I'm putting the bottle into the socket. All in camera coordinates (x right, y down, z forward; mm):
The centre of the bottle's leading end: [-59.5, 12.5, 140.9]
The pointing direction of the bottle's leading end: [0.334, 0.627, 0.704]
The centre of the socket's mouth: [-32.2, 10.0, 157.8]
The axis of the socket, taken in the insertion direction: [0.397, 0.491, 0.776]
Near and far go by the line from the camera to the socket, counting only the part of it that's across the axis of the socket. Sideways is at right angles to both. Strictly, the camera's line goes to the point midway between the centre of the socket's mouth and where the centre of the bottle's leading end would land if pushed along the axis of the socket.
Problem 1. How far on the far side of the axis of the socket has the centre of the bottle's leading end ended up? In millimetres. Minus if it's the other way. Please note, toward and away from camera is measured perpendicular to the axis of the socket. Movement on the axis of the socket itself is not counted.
9
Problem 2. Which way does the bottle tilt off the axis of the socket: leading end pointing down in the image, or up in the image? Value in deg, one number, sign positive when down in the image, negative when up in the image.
9
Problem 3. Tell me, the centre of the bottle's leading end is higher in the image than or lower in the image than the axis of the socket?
lower
